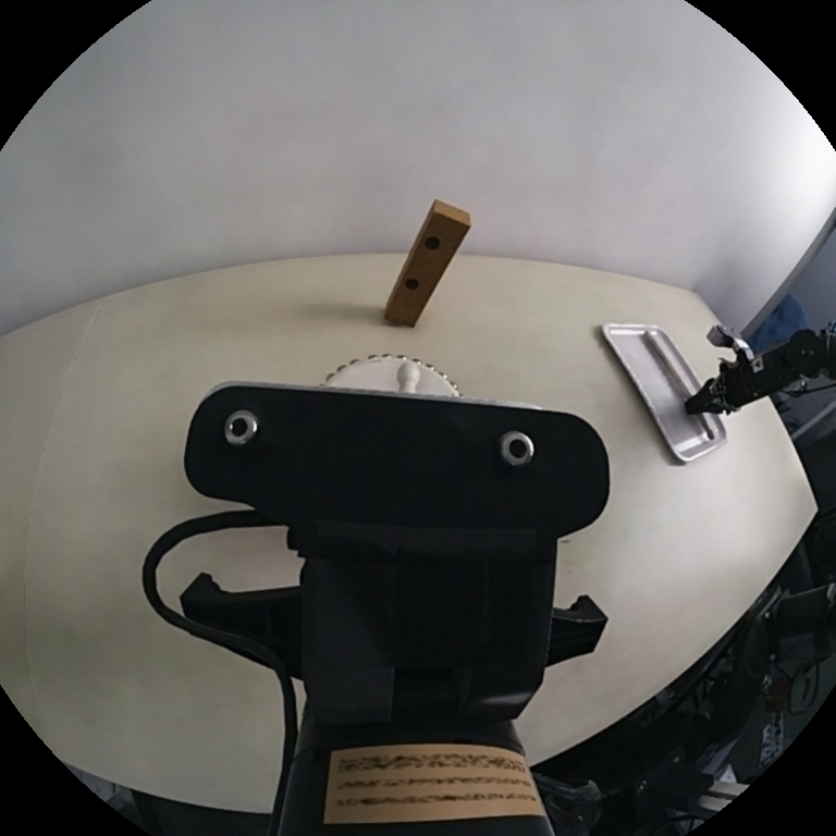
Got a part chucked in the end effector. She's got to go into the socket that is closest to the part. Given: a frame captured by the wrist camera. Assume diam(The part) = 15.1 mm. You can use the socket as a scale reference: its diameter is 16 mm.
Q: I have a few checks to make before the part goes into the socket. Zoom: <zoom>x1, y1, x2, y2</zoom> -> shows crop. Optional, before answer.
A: <zoom>300, 170, 560, 430</zoom>
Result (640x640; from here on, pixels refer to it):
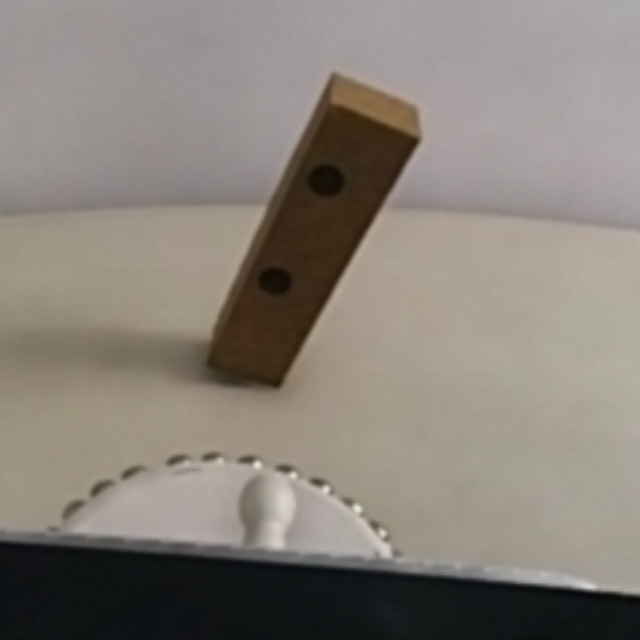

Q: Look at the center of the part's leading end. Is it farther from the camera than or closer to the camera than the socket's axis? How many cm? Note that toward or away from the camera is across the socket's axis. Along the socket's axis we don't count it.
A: 0.6 cm closer

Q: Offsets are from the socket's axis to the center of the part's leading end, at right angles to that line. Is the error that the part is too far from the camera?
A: No

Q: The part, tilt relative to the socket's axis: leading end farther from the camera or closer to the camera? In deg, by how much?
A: 12 degrees closer

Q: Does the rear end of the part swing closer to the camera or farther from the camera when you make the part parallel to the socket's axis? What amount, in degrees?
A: 12 degrees closer

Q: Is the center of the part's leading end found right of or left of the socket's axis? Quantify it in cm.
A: 1.0 cm left
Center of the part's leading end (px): (268, 475)
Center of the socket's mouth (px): (325, 181)
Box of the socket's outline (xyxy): [307, 165, 344, 196]
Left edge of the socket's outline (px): (307, 179)
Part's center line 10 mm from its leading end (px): (266, 508)
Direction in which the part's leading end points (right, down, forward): [0.06, -0.93, 0.35]
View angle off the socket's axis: 29 degrees
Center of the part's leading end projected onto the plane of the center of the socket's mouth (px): (303, 166)
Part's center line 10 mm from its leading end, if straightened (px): (265, 503)
